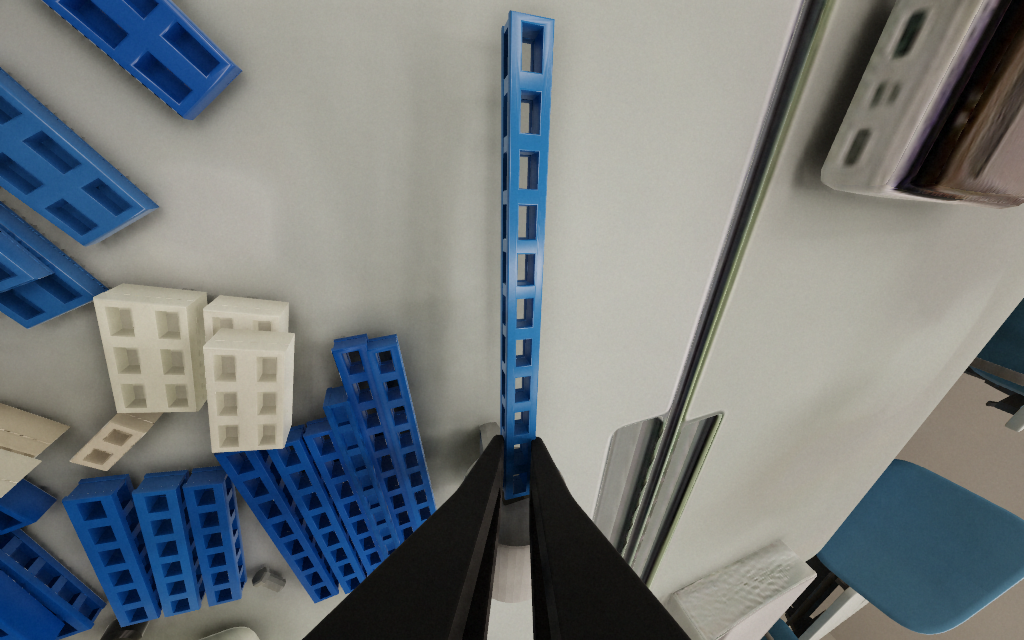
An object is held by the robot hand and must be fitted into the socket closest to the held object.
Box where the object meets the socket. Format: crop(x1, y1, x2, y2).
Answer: crop(420, 380, 590, 550)
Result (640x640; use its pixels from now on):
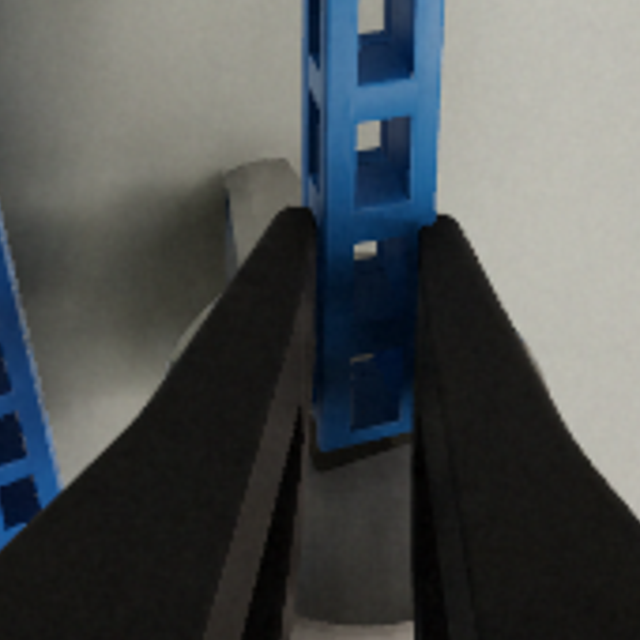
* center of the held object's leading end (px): x=362, y=407
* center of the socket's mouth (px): x=357, y=410
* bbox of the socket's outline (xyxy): [284, 352, 431, 474]
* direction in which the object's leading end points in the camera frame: [-0.01, 0.95, 0.32]
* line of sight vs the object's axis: 43°
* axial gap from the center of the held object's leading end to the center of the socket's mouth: 4.2 mm
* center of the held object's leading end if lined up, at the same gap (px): x=359, y=380
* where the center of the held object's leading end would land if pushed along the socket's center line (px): x=359, y=437
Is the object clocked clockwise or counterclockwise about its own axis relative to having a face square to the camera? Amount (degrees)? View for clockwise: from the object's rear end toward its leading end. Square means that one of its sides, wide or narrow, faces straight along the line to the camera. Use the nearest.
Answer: counterclockwise, 18°
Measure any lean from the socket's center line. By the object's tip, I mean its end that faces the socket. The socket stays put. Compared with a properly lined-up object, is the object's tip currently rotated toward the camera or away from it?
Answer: The tip is rotated 7° toward the camera.
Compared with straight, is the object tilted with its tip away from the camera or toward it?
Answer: It's tilted with its tip toward the camera.
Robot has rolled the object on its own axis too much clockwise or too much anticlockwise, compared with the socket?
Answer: clockwise
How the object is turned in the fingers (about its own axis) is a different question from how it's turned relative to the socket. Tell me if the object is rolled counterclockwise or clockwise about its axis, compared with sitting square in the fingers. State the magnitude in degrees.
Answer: counterclockwise, 19°
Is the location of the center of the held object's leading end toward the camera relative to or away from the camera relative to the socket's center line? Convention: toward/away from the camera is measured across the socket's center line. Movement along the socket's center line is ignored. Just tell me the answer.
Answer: toward
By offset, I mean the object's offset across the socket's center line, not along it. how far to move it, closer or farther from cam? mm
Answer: farther, 2.7 mm
